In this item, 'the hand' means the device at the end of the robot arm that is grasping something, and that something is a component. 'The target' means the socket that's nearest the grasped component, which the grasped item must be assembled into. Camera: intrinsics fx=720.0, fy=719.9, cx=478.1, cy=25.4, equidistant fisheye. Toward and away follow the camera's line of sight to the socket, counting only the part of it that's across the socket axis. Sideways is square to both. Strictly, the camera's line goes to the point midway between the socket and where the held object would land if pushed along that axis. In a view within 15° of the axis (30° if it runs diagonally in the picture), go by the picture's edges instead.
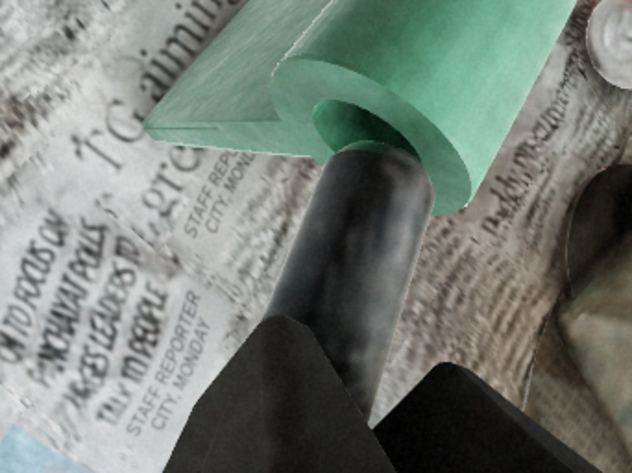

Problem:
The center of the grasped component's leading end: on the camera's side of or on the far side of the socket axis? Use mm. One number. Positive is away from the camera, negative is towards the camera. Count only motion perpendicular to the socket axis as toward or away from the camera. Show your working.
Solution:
Leading end at (384, 168), socket at (366, 144)
Gap along the axis ≈ 3.5 mm
Pushed straight in, it lands at (399, 144)
Its miss has a component of 18.5 px towards the camera
Scale that way ≈ 3.78 px/mm
Offset = 18.5 / 3.78 = 4.9 mm
So: -4.9
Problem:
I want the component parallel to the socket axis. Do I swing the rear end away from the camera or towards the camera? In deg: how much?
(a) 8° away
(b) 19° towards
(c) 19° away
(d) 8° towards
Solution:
a
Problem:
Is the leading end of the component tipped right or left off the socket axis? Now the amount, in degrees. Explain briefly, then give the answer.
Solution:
Leading end at (384, 168)
10 mm back along its center line: (358, 243)
If it were straight, that would be at (339, 239)
The difference has a component of 17.9 px right
At about 9.54 px/mm, that's 17.9 / 9.54 = 1.9 mm
Its rear end leans asin(1.9 / 10) = 11° that way, so its leading end points left
So: 11° left
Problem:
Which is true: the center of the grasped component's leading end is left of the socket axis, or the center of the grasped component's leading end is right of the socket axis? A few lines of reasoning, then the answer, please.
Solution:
Leading end at (384, 168), socket at (366, 144)
Gap along the axis ≈ 3.5 mm
Pushed straight in, it lands at (399, 144)
Its miss has a component of 28.2 px right
Scale that way ≈ 8.54 px/mm
Offset = 28.2 / 8.54 = 3.3 mm
So: Right
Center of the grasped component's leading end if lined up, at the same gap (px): (351, 166)
